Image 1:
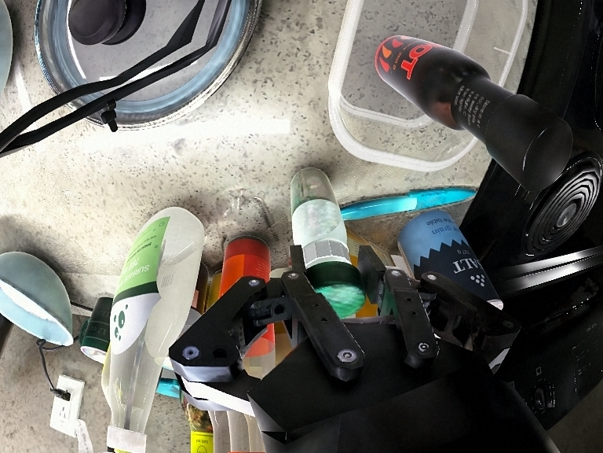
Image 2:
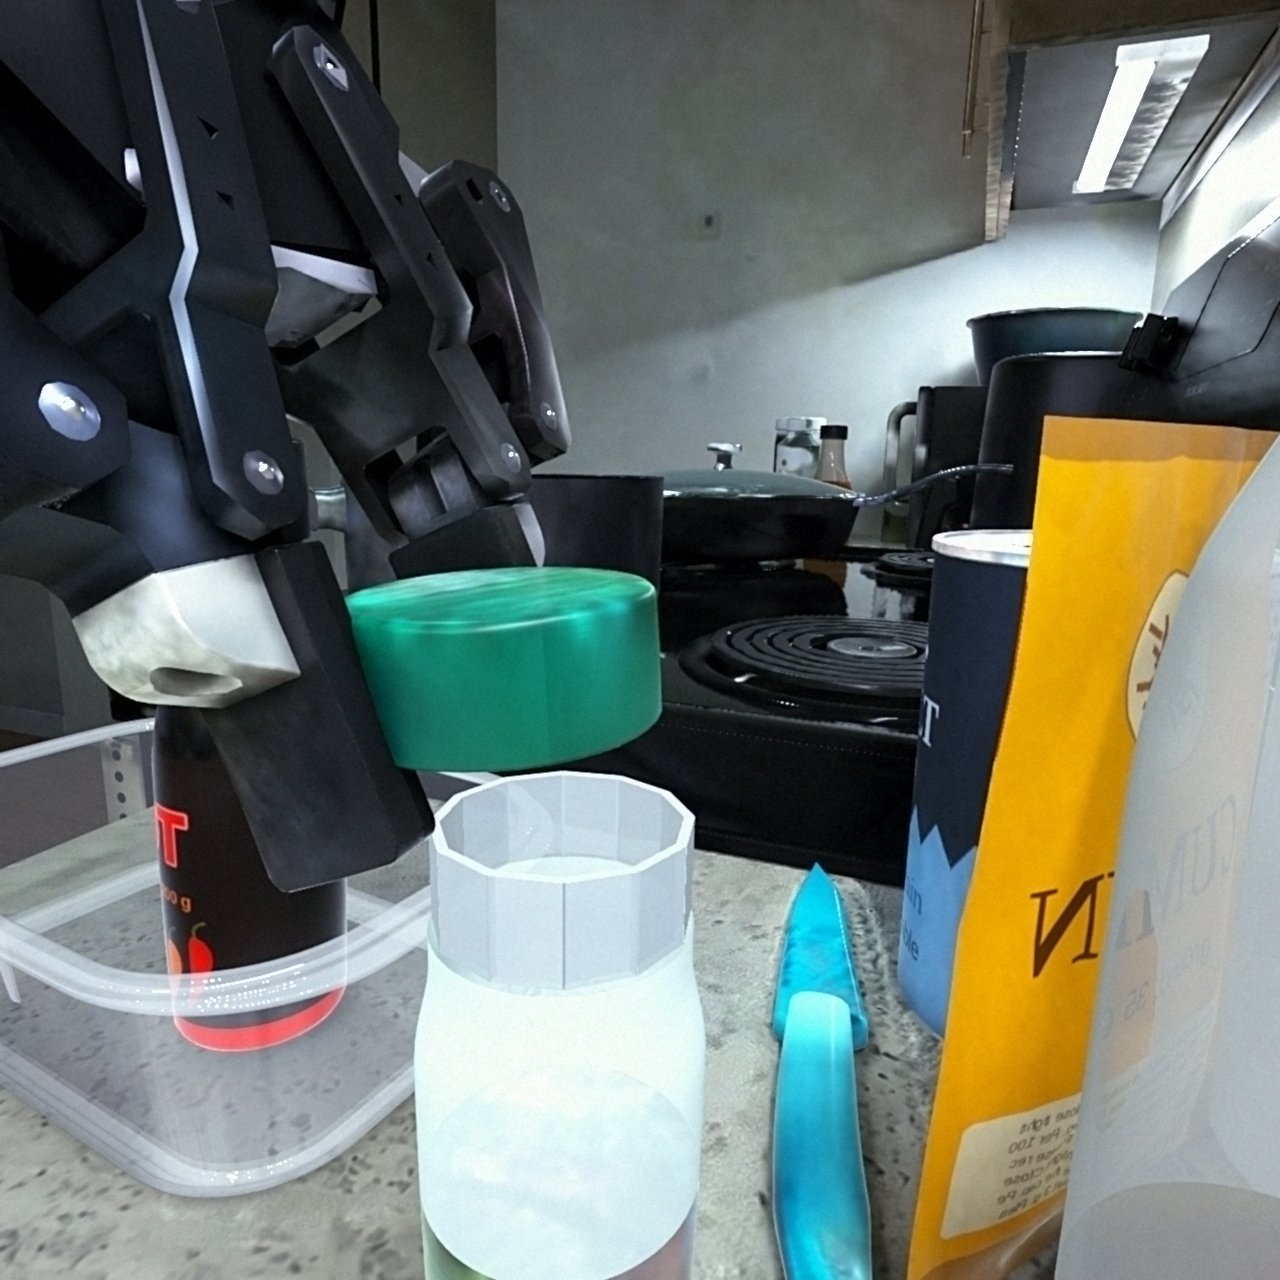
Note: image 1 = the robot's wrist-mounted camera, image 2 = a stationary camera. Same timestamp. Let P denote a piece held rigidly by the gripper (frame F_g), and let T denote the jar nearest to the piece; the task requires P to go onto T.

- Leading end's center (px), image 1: (329, 282)
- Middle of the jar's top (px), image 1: (326, 272)
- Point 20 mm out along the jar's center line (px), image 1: (331, 296)
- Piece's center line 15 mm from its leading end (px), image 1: (332, 301)
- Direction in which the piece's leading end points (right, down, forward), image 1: [-0.07, -0.65, 0.76]
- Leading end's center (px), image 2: (507, 717)
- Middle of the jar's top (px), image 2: (563, 818)
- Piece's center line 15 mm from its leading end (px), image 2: (500, 608)
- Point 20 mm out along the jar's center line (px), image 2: (563, 677)
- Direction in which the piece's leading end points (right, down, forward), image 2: [0.03, 0.98, 0.22]
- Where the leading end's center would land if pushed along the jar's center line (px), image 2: (509, 813)
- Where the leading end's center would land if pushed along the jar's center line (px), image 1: (326, 265)
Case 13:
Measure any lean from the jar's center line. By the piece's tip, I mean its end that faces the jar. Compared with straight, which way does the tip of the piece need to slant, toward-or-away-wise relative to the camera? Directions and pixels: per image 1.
Toward the camera
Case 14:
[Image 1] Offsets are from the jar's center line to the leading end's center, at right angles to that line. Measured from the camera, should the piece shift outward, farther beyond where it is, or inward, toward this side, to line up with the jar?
Outward
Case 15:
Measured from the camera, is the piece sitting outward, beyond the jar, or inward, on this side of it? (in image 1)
Inward
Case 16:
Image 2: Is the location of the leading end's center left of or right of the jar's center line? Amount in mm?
Left, 7.4 mm
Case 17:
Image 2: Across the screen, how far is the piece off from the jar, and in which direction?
7.4 mm to the left
